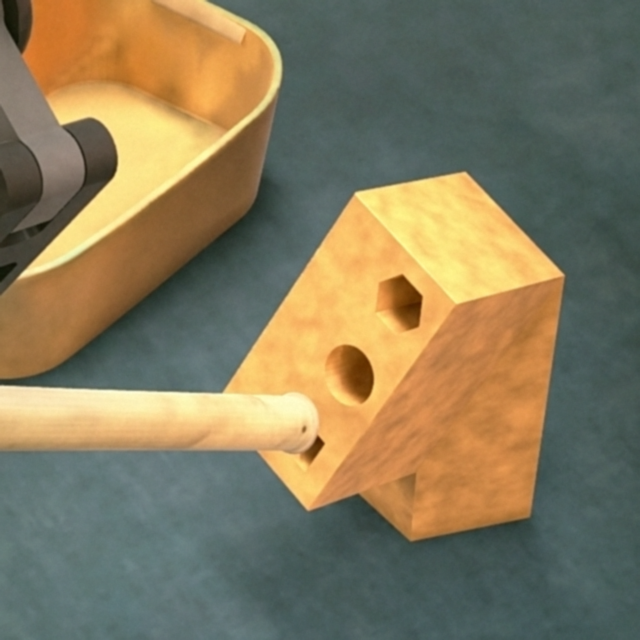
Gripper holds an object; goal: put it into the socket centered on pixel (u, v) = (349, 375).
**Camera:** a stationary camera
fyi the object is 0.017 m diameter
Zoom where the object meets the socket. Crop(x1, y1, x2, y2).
crop(160, 250, 480, 570)
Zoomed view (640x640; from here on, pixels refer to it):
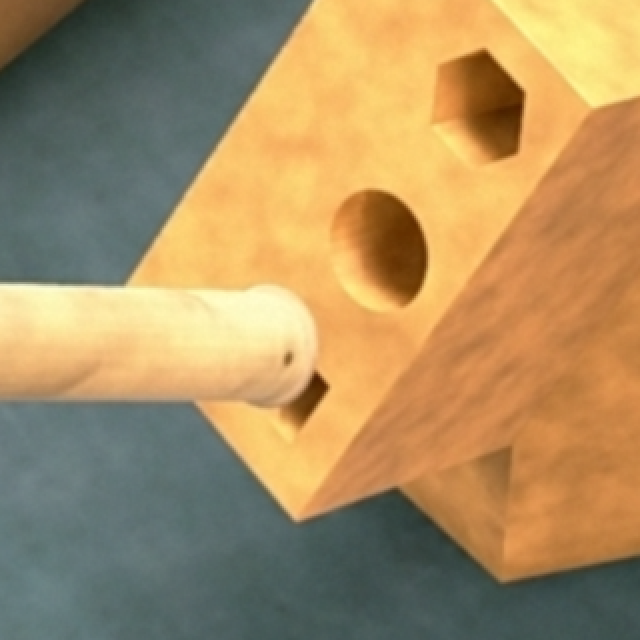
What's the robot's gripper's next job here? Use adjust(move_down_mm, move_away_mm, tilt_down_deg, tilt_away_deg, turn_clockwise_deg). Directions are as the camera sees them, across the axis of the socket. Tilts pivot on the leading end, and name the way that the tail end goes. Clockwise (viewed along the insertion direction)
adjust(-8.5, -6.2, 10, 9, 0)
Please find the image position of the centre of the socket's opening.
[378, 250]
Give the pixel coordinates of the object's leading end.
[267, 347]
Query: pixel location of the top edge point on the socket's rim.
[360, 190]
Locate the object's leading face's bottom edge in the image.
[278, 407]
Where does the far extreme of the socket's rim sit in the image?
[332, 264]
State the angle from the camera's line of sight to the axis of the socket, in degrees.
40°
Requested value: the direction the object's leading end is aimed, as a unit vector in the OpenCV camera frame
[0.55, 0.05, 0.83]
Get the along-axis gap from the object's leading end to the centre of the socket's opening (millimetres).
21.6 mm
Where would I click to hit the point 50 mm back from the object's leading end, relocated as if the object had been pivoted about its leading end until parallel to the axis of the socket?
[23, 421]
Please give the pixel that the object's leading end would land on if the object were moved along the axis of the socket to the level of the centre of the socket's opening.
[363, 317]
